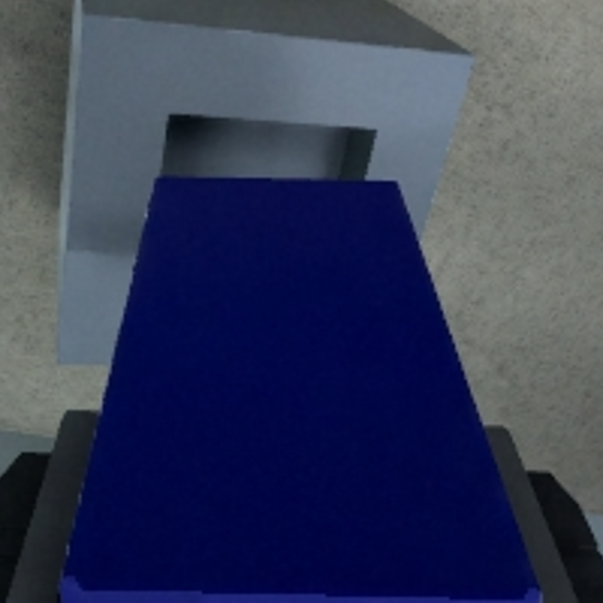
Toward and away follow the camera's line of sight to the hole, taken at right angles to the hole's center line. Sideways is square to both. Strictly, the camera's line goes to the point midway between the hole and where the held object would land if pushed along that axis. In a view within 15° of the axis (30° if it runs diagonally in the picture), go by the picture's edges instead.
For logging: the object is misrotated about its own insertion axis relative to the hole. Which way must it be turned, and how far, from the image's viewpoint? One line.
clockwise 9 degrees

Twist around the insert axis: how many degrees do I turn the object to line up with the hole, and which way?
9°, clockwise

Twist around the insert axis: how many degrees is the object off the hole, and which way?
9°, counterclockwise

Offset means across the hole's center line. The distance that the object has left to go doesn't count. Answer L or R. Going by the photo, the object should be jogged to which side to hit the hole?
R

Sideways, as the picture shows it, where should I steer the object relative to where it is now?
Further right

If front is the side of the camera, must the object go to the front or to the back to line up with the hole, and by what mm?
To the back, 7 mm.

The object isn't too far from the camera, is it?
No, it isn't.

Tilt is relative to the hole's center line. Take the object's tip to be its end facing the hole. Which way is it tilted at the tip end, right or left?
right

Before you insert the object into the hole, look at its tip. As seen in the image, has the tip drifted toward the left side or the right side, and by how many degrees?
The right side, 12 degrees

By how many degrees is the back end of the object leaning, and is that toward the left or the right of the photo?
12°, toward the left.
